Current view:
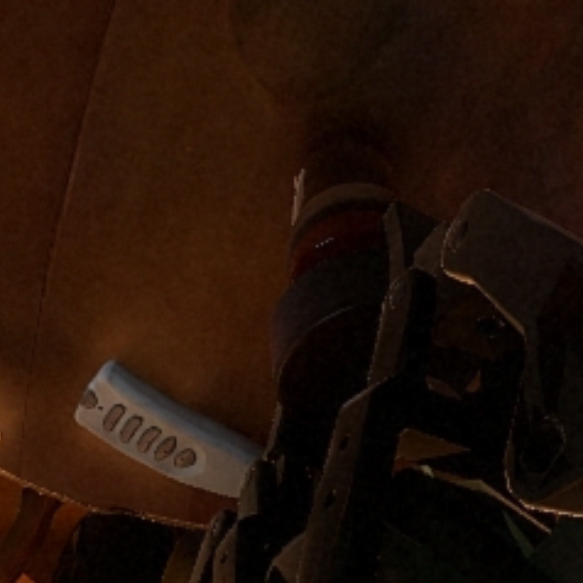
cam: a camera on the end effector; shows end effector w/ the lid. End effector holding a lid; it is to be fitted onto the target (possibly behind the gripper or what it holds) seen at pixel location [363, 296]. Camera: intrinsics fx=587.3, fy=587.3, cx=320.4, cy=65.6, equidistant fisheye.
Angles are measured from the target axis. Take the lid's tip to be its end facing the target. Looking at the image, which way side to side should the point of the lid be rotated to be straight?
Right

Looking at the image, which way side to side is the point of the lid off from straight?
Left

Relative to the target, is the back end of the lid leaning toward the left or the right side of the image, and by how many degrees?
Toward the right side, 6 degrees

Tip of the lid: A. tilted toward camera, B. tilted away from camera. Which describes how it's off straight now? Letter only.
A

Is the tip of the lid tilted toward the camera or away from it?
toward
